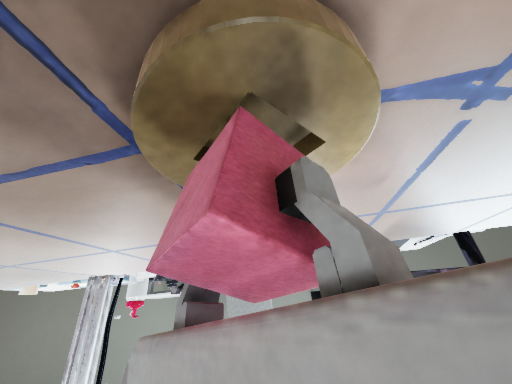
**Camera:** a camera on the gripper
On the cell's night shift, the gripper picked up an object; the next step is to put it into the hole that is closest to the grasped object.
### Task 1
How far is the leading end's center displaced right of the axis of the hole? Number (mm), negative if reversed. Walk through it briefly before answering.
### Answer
Leading end at (253, 174), hole at (258, 150)
Gap along the axis ≈ 19.4 mm
Pushed straight in, it lands at (250, 148)
Its miss has a component of 6.9 px left
Scale that way ≈ 1.58 px/mm
Offset = 6.9 / 1.58 = 4.4 mm
Answer: -4.4

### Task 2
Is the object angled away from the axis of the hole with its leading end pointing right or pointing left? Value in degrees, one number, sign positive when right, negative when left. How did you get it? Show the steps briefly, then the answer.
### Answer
Leading end at (253, 174)
50 mm back along its center line: (243, 255)
If it were straight, that would be at (261, 263)
The difference has a component of 15.8 px left
At about 2.23 px/mm, that's 15.8 / 2.23 = 7.1 mm
Its back end leans asin(7.1 / 50) = 8° that way, so its leading end points right
Answer: +8

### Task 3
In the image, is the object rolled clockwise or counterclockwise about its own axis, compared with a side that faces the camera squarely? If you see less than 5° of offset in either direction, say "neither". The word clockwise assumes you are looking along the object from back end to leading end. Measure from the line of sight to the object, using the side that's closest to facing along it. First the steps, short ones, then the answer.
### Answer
Across its leading end, its midline runs from (208, 146) to (289, 196)
Square to the camera, that would run from (202, 167) to (303, 180)
So it's rolled about 32° clockwise
Answer: clockwise

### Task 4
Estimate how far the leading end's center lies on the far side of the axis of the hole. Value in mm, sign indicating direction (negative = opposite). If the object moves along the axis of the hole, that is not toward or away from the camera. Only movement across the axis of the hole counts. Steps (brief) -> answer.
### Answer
Leading end at (253, 174), hole at (258, 150)
Gap along the axis ≈ 19.4 mm
Pushed straight in, it lands at (250, 148)
Its miss has a component of 3.7 px towards the camera
Scale that way ≈ 1.02 px/mm
Offset = 3.7 / 1.02 = 3.6 mm
Answer: -3.6

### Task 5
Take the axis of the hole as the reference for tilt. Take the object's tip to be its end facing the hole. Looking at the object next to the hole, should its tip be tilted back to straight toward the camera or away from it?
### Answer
Its tip should be tilted back toward the camera.

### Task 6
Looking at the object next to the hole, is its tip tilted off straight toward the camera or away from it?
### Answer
Its tip is tilted off away from the camera.

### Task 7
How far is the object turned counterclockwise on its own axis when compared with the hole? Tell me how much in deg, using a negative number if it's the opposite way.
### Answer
+1

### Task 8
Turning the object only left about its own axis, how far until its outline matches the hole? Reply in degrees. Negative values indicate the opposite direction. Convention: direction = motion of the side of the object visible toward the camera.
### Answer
-1

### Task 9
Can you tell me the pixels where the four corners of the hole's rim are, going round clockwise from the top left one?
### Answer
(249, 90), (327, 141), (263, 184), (191, 159)

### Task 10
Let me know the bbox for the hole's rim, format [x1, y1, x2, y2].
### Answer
[191, 90, 327, 184]

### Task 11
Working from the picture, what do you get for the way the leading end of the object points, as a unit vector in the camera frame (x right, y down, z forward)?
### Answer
[0.08, -0.74, 0.67]
